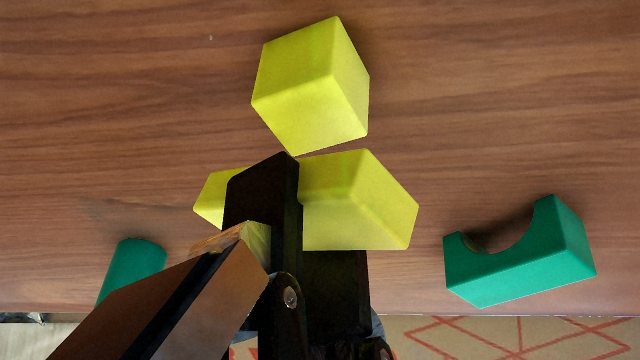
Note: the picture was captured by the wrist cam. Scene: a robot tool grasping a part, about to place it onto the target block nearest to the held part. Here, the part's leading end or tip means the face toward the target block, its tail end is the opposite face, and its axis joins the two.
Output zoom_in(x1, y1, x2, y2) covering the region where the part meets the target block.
zoom_in(200, 50, 490, 340)
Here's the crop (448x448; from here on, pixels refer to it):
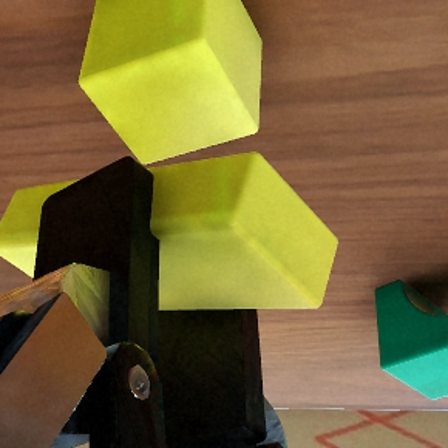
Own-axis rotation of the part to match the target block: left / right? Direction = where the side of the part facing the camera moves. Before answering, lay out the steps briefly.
Across its leading end, its midline runs from (121, 169) to (209, 248)
Matched to the target block, that would run from (130, 168) to (200, 248)
So it's rolled about 9° left
Answer: right
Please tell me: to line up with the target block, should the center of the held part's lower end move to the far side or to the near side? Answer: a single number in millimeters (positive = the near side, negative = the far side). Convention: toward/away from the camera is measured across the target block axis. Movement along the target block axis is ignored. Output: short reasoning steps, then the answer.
Leading end at (168, 211), target block at (170, 109)
Gap along the axis ≈ 24.0 mm
Pushed straight on, it lands at (178, 119)
Its miss has a component of 8.5 px to the far side
Scale that way ≈ 3.3 px/mm
Offset = 8.5 / 3.3 = 2.6 mm
Answer: 2.6
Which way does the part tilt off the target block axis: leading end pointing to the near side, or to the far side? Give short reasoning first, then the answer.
Leading end at (168, 211)
10 mm back along its center line: (152, 256)
If it were straight, that would be at (163, 254)
The difference has a component of 4.9 px to the far side
At about 2.97 px/mm, that's 4.9 / 2.97 = 1.6 mm
Its tail end leans asin(1.6 / 10) = 9° that way, so its leading end points to the near side
Answer: near side
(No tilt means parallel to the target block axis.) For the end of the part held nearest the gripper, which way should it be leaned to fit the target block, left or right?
right
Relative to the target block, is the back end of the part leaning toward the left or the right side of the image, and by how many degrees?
Toward the left side, 11 degrees
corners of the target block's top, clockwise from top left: (72, 82), (204, 39), (262, 136), (141, 168)
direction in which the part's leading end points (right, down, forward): [0.28, -0.84, 0.46]
